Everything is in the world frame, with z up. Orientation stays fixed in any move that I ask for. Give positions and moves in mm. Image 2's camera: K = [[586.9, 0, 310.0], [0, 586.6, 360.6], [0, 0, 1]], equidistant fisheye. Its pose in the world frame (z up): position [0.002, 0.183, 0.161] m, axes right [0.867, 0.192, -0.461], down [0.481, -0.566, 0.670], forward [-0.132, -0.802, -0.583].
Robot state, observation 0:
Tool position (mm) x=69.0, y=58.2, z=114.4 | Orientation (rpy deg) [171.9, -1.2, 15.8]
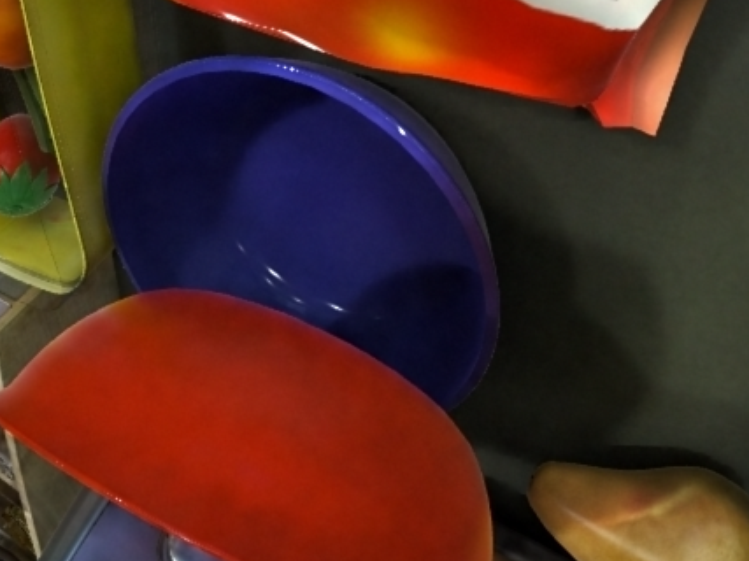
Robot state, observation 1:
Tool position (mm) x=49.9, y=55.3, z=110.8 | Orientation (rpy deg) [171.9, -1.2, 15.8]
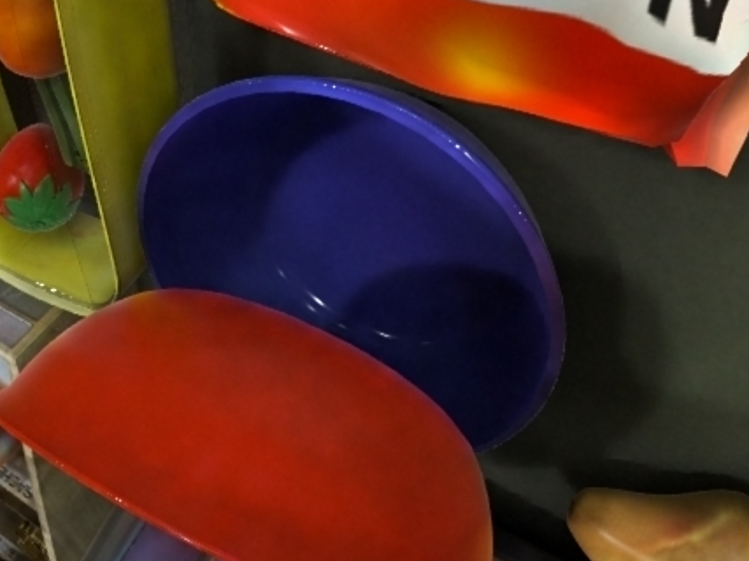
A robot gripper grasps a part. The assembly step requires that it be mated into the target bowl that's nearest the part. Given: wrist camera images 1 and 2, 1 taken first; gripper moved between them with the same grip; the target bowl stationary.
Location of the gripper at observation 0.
x=69.0, y=58.2, z=114.4
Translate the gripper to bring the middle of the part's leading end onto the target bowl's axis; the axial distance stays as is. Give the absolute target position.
x=42.1, y=57.4, z=110.8
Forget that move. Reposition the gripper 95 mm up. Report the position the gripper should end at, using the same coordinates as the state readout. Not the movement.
x=49.9, y=55.3, z=205.8
